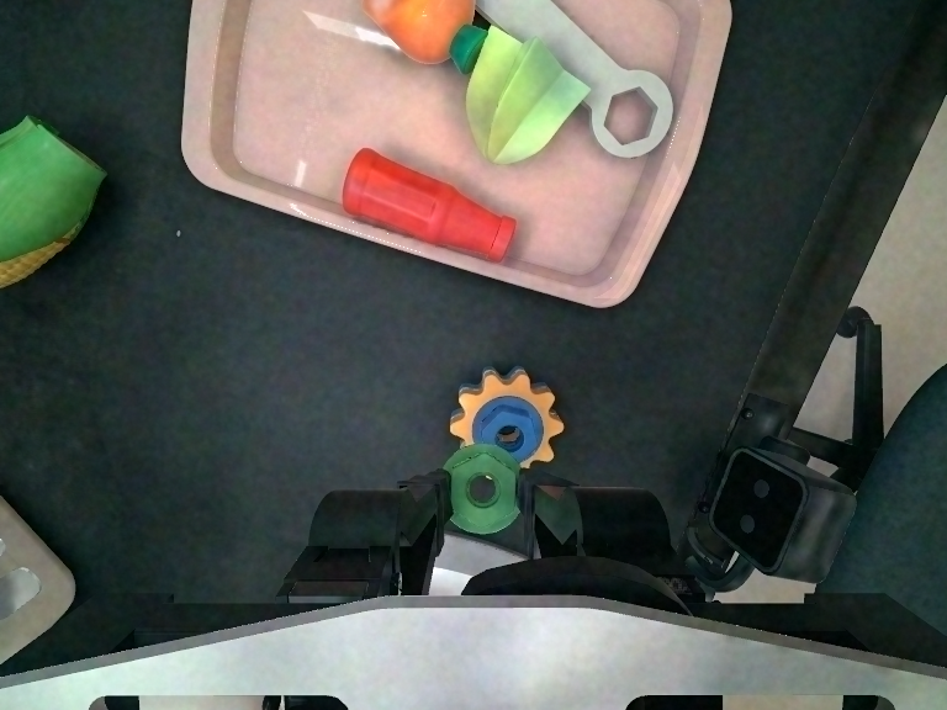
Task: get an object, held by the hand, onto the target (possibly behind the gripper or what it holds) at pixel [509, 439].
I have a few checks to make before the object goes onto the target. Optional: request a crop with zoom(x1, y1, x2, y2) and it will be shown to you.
zoom(360, 350, 570, 560)
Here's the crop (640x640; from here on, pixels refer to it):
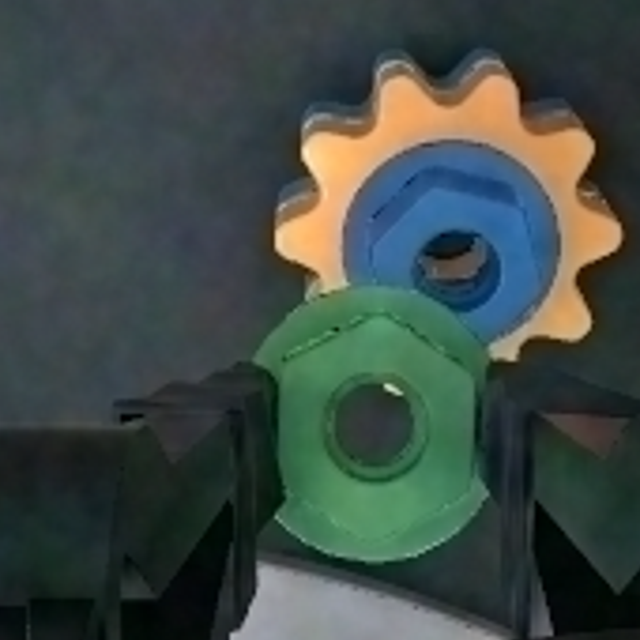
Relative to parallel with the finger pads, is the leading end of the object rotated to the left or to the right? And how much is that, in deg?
1° left
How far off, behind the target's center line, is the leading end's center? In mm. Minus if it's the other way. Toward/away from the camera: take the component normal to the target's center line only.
7
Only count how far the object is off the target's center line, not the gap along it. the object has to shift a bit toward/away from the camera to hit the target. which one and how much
toward, 7 mm
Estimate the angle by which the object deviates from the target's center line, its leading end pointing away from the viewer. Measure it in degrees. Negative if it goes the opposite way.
21
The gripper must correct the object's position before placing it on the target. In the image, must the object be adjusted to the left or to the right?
To the right
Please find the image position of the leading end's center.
[373, 419]
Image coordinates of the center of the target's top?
[456, 272]
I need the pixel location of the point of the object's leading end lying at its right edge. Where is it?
[504, 399]
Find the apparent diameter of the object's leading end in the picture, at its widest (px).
275
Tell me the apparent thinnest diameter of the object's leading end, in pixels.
264
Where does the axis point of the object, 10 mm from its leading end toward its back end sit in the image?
[375, 425]
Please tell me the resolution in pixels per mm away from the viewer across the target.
6.4
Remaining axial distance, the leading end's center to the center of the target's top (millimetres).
30 mm
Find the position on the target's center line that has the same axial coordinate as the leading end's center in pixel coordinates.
[477, 354]
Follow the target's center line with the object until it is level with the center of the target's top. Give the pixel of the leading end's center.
[366, 329]
